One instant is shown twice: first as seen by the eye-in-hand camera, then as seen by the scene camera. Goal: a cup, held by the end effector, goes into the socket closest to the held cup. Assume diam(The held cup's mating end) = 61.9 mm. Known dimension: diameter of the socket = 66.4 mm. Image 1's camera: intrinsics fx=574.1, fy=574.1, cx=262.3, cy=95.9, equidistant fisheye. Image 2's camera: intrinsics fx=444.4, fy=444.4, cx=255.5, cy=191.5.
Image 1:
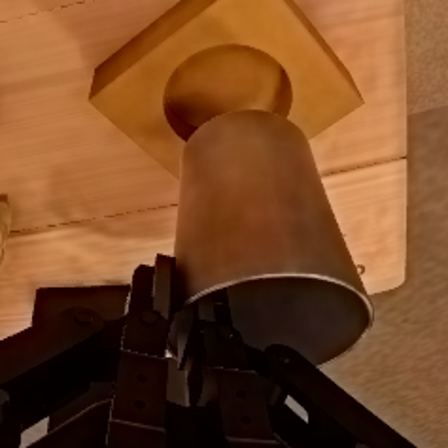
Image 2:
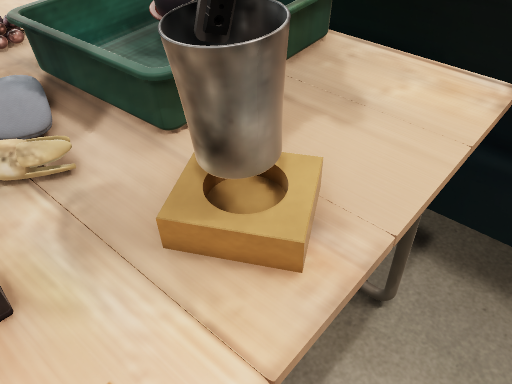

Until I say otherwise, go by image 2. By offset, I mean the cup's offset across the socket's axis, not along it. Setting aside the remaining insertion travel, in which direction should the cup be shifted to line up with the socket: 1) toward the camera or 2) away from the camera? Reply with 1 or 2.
2

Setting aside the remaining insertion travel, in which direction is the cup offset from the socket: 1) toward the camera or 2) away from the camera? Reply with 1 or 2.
1

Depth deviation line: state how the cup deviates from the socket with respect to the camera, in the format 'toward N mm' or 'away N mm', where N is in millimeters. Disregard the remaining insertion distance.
toward 8.5 mm

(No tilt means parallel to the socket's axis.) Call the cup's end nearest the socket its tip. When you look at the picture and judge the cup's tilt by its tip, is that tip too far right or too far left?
The tip is too far right.

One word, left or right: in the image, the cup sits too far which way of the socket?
left
